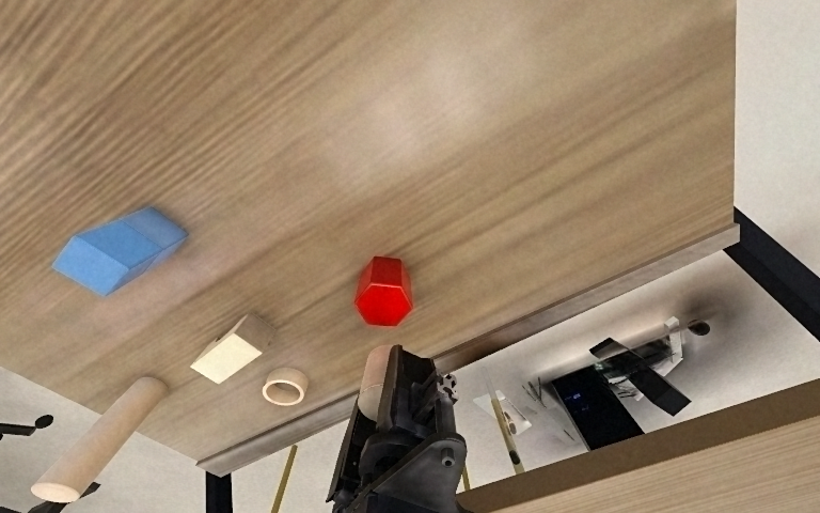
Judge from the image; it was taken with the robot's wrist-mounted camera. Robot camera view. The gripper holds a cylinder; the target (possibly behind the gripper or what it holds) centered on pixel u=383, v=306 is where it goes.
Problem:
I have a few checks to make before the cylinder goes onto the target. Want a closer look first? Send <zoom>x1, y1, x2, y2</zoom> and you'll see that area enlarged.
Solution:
<zoom>330, 270, 470, 410</zoom>
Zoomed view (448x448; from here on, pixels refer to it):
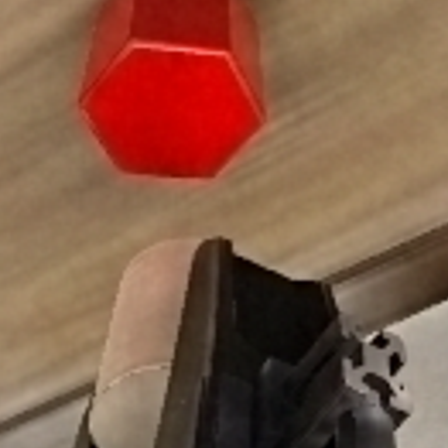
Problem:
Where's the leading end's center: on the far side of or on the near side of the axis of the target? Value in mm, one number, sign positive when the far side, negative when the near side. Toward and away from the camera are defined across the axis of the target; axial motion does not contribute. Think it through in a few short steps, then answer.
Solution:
Leading end at (194, 293), target at (172, 116)
Gap along the axis ≈ 36.2 mm
Pushed straight on, it lands at (198, 165)
Its miss has a component of 48.3 px to the far side
Scale that way ≈ 3.45 px/mm
Offset = 48.3 / 3.45 = 14.0 mm
Final answer: 14.0
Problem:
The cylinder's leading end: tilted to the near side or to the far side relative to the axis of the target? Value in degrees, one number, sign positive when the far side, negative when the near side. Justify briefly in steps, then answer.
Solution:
Leading end at (194, 293)
10 mm back along its center line: (189, 335)
If it were straight, that would be at (193, 338)
The difference has a component of 2.6 px to the near side
At about 3.71 px/mm, that's 2.6 / 3.71 = 0.7 mm
Its back end leans asin(0.7 / 10) = 4° that way, so its leading end points to the far side
Final answer: 4
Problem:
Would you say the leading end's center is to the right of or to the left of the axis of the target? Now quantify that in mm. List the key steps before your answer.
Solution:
Leading end at (194, 293), target at (172, 116)
Gap along the axis ≈ 36.2 mm
Pushed straight on, it lands at (198, 165)
Its miss has a component of 27.6 px right
Scale that way ≈ 4.42 px/mm
Offset = 27.6 / 4.42 = 6.2 mm
Final answer: Right, 6.2 mm
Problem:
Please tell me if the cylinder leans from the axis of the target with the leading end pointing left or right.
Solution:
Right
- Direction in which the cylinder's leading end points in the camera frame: [0.03, -0.40, 0.92]
